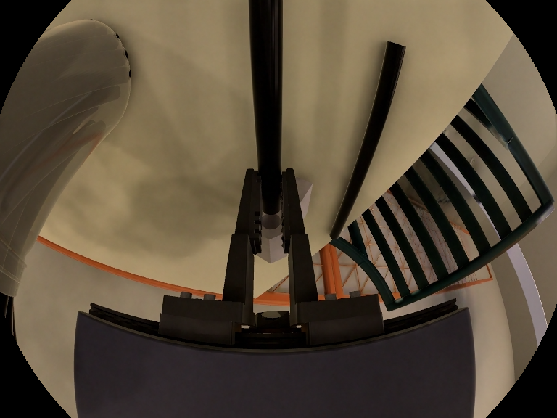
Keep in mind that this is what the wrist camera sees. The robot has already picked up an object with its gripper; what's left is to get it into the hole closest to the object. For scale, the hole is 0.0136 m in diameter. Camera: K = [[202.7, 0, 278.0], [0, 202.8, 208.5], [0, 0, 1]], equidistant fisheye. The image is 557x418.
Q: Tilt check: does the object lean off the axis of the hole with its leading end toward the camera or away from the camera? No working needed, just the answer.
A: toward
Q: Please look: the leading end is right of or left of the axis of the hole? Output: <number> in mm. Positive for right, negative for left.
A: +1
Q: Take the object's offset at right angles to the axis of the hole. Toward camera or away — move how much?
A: 4 mm away from the camera.
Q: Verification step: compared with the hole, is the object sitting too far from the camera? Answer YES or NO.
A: NO
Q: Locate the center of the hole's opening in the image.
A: [270, 221]
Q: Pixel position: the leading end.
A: [271, 207]
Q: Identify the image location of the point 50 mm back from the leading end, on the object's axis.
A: [268, 128]
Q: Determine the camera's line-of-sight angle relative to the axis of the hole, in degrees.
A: 36 deg
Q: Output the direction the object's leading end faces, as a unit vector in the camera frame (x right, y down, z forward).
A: [0.00, 0.65, 0.76]
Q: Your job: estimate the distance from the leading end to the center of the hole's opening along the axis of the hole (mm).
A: 20 mm
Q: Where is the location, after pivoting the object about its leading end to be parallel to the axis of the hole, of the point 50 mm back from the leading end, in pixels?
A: [269, 130]
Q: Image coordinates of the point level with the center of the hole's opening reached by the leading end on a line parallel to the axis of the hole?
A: [271, 226]
